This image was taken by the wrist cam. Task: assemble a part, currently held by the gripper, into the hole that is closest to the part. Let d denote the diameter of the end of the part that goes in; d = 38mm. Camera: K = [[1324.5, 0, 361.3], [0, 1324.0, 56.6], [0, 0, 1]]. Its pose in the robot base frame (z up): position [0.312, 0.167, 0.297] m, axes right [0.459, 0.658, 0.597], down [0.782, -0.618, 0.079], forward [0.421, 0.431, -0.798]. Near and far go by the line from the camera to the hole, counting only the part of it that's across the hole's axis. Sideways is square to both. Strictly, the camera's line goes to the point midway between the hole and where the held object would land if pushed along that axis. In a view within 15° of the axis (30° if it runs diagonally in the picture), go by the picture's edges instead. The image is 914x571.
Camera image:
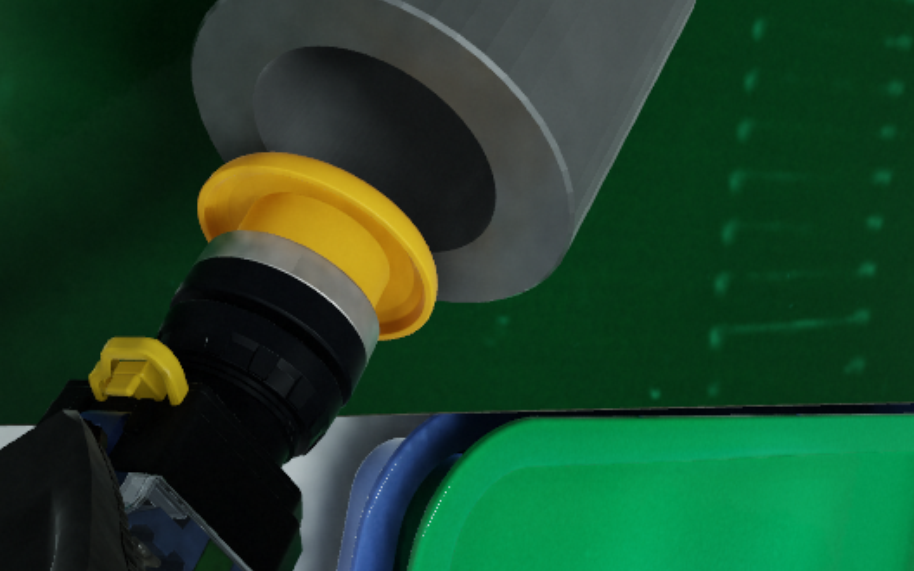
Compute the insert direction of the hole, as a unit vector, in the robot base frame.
[0.00, 0.96, -0.28]

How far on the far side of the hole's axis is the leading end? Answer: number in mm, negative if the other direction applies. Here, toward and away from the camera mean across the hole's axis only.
15.3

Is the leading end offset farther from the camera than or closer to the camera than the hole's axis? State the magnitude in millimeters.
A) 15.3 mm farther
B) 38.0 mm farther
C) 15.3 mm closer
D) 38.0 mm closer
A

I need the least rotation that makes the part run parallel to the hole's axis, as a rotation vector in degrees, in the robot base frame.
[3, -1, -4]

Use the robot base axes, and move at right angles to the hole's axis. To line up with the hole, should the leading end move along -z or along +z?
+z

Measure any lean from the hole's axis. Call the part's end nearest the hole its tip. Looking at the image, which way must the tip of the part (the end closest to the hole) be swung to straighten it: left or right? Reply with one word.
right

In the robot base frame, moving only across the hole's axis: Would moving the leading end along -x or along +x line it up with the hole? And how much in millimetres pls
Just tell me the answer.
-x, 9.9 mm

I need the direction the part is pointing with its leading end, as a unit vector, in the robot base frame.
[-0.07, 0.94, -0.32]

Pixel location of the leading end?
(327, 228)

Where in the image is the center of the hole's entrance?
(370, 154)

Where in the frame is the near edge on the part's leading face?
(366, 172)

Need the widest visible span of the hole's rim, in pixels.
273 px

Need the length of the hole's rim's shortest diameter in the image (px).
162 px

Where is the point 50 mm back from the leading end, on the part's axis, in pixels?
(162, 528)

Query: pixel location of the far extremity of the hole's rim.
(327, 215)

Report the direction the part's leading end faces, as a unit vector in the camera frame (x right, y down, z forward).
[0.39, -0.67, 0.63]

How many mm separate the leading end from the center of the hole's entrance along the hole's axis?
4.6 mm

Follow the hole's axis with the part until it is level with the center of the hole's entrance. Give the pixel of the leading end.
(341, 207)

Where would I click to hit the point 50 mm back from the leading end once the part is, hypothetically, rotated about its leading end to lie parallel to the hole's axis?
(132, 508)
